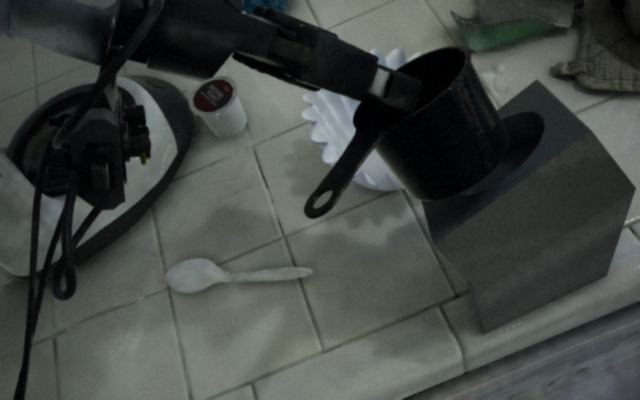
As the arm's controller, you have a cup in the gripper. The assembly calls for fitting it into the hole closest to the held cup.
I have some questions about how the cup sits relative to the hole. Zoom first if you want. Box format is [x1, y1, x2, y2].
[320, 0, 640, 320]
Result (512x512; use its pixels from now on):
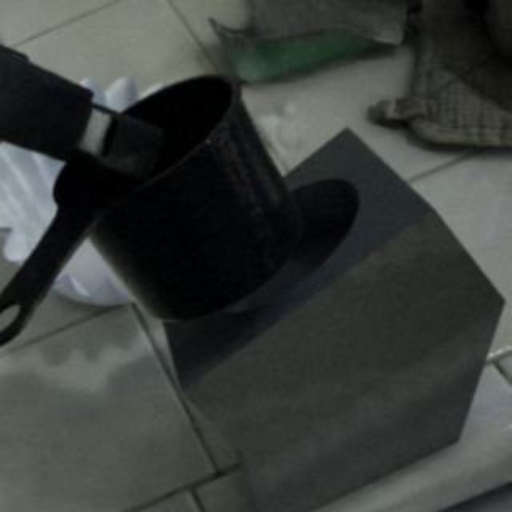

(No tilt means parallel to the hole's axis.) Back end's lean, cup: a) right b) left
a

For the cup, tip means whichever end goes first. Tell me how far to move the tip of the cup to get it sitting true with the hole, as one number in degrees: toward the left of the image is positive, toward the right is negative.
-8.3°

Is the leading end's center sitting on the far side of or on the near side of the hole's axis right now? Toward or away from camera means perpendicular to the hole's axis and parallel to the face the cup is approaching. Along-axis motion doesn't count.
Near side

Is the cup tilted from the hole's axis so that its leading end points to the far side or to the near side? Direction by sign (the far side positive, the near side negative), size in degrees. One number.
4.7

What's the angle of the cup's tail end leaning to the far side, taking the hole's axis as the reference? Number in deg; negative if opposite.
-4.7

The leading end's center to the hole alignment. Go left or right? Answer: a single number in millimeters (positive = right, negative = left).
21.1

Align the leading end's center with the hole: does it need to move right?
Yes
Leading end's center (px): [219, 262]
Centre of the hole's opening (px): [276, 244]
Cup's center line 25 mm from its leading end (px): [189, 213]
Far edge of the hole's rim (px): [250, 218]
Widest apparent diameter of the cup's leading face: 180 px
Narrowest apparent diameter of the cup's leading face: 87 px
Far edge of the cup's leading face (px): [195, 230]
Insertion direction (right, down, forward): [0.68, 0.66, 0.32]
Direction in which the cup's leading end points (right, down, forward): [0.56, 0.72, 0.42]
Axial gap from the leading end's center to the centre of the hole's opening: 17.5 mm
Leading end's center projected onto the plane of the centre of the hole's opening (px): [246, 292]
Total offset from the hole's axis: 26.4 mm
